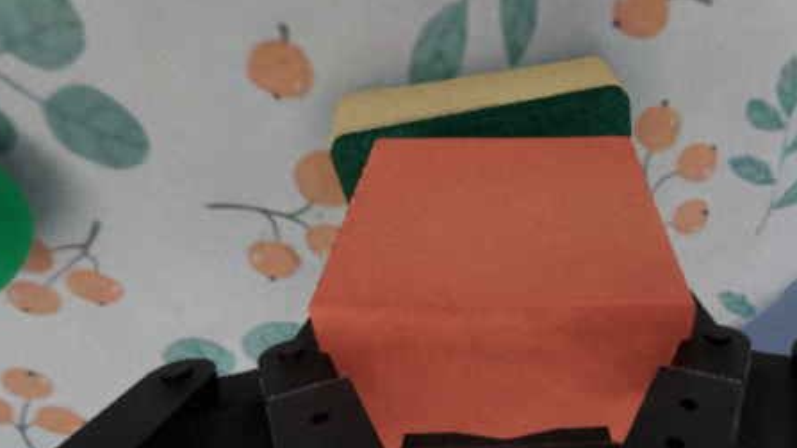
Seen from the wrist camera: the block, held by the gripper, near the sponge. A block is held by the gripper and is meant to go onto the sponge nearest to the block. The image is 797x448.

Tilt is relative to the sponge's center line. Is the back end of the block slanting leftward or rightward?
It slants leftward.
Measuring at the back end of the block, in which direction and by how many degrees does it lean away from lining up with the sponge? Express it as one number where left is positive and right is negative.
+6°
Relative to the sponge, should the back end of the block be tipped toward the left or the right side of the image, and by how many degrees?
Toward the right side, 6 degrees
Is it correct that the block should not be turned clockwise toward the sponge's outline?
Yes
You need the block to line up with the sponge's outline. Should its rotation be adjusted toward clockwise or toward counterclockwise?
It should be adjusted toward counterclockwise.
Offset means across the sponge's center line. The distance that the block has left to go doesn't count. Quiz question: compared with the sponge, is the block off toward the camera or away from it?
Toward it
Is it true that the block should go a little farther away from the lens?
Yes
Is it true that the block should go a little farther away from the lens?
Yes
